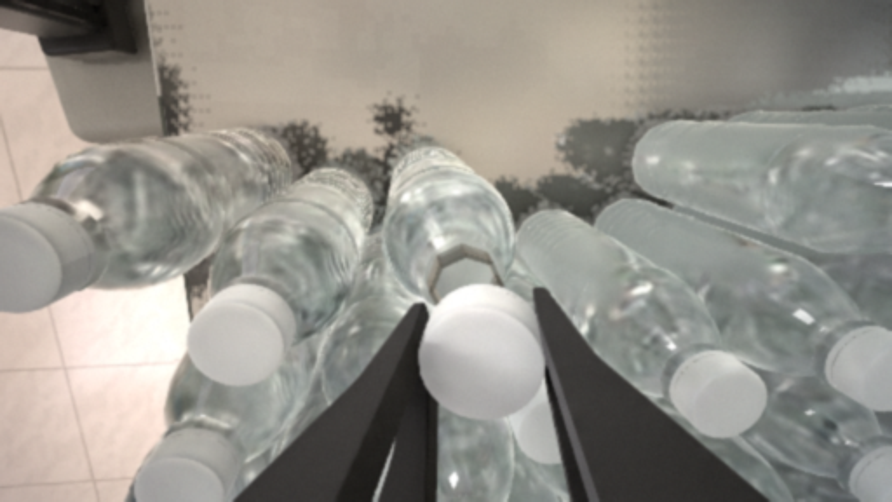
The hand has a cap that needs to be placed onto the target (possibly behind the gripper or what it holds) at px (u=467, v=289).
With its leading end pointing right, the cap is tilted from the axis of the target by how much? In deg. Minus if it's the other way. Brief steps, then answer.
Leading end at (483, 337)
10 mm back along its center line: (481, 357)
If it were straight, that would be at (491, 358)
The difference has a component of 9.1 px left
At about 4.42 px/mm, that's 9.1 / 4.42 = 2.1 mm
Its tail end leans asin(2.1 / 10) = 12° that way, so its leading end points right
So: 12

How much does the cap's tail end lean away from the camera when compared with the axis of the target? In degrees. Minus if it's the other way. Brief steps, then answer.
Leading end at (483, 337)
10 mm back along its center line: (481, 357)
If it were straight, that would be at (491, 358)
The difference has a component of 3.6 px towards the camera
At about 3.86 px/mm, that's 3.6 / 3.86 = 0.9 mm
Its tail end leans asin(0.9 / 10) = 5° that way, so its leading end points away from the camera
So: -5

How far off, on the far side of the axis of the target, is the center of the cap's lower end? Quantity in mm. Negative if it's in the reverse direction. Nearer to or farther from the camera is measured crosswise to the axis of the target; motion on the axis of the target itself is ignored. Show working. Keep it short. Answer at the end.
Leading end at (483, 337), target at (467, 289)
Gap along the axis ≈ 27.7 mm
Pushed straight on, it lands at (467, 294)
Its miss has a component of 4.9 px away from the camera
Scale that way ≈ 3.02 px/mm
Offset = 4.9 / 3.02 = 1.6 mm
So: 1.6
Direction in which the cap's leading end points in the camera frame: [0.13, -0.27, 0.95]
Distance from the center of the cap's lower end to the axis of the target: 1.7 mm
